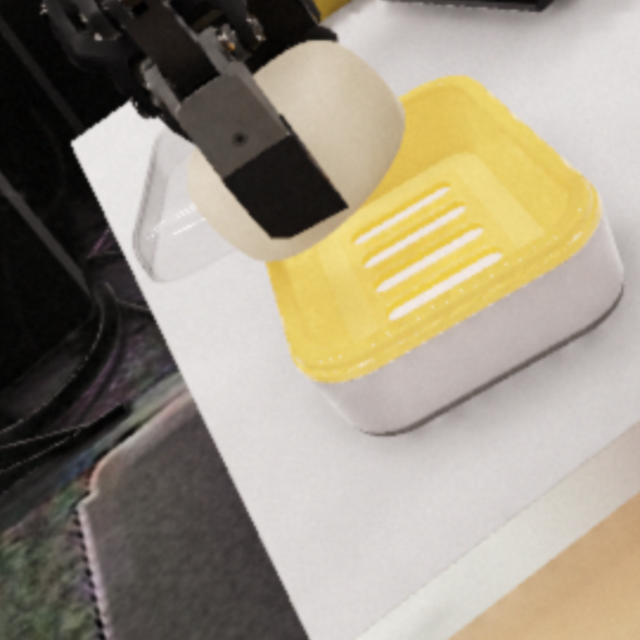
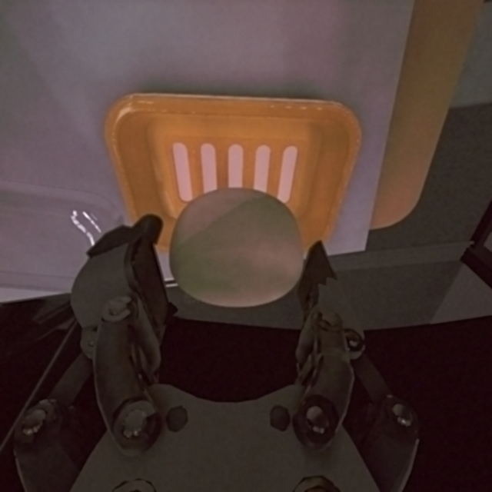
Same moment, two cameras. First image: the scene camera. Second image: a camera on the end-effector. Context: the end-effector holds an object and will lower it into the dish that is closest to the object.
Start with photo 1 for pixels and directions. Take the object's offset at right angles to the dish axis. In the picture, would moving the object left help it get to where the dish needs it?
No

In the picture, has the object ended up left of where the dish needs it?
Yes

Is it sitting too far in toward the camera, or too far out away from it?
Too far in toward the camera

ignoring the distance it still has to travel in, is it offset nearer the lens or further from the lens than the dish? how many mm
nearer the lens, 1 mm

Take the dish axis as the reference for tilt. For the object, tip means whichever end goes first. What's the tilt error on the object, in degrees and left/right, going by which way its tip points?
13° right

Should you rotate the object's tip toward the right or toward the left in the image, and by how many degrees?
Toward the left, 13°

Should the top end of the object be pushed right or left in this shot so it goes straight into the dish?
Right.
